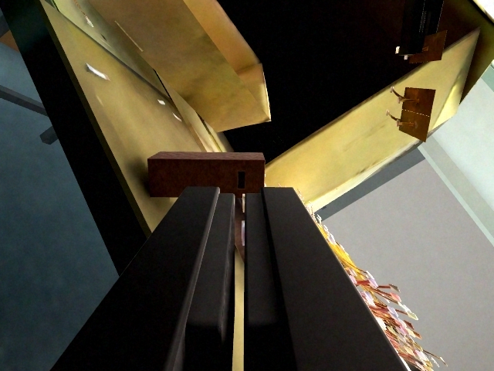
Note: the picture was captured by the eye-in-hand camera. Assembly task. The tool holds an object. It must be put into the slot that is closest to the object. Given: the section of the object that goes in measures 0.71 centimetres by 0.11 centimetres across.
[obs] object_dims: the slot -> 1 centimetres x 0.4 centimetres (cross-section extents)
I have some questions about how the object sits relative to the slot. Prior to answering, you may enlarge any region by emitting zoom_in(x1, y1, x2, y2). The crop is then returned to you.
zoom_in(190, 160, 290, 260)
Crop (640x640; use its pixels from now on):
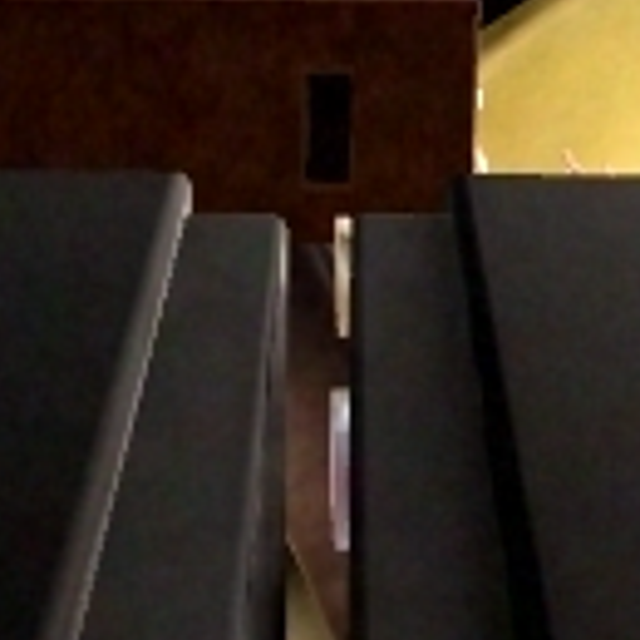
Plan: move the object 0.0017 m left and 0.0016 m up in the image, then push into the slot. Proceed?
Yes. It's already straight, so go ahead.
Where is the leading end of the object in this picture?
(343, 262)
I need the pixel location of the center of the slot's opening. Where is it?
(327, 128)
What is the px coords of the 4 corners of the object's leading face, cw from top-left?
(336, 216), (350, 216), (350, 307), (336, 307)
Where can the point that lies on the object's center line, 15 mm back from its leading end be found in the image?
(345, 329)
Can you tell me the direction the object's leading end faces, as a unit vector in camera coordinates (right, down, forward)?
[-0.02, -0.25, 0.97]
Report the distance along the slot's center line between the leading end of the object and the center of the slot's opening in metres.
Can't tell exactly from nearly end-on: probably 0.0280 to 0.0470 m. A side view would help.
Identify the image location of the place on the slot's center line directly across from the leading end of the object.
(319, 241)
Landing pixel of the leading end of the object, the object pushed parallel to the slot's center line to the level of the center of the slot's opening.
(346, 145)
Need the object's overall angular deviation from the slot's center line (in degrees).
1
